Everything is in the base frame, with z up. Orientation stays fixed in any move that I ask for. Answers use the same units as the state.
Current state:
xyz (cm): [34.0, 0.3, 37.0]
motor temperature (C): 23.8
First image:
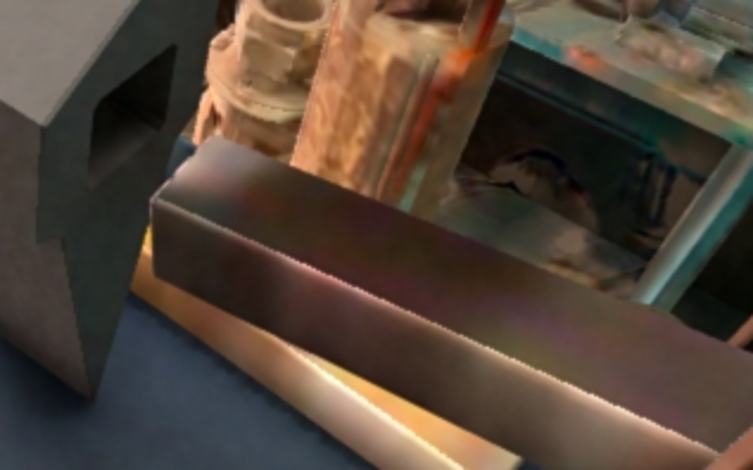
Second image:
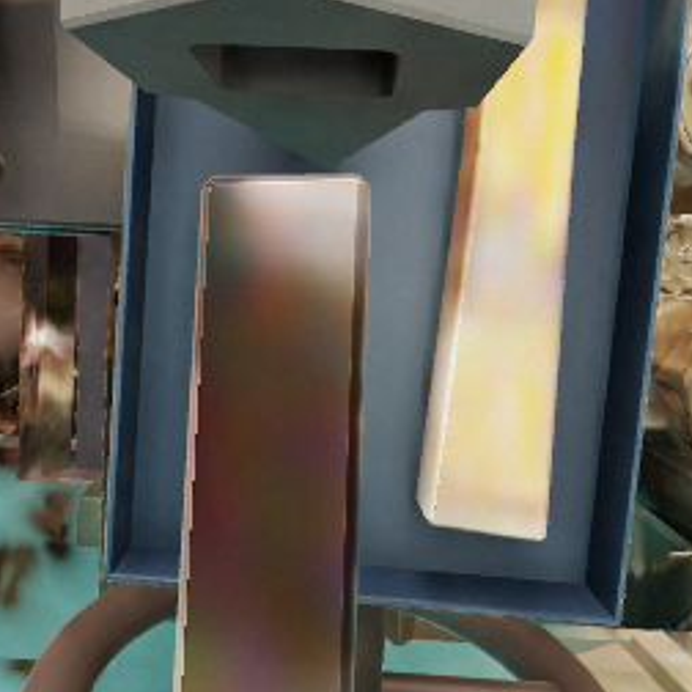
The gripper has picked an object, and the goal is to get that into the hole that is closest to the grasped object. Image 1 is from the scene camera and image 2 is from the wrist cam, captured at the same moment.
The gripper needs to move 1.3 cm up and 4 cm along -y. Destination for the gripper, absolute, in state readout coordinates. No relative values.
[34.0, -3.7, 38.3]
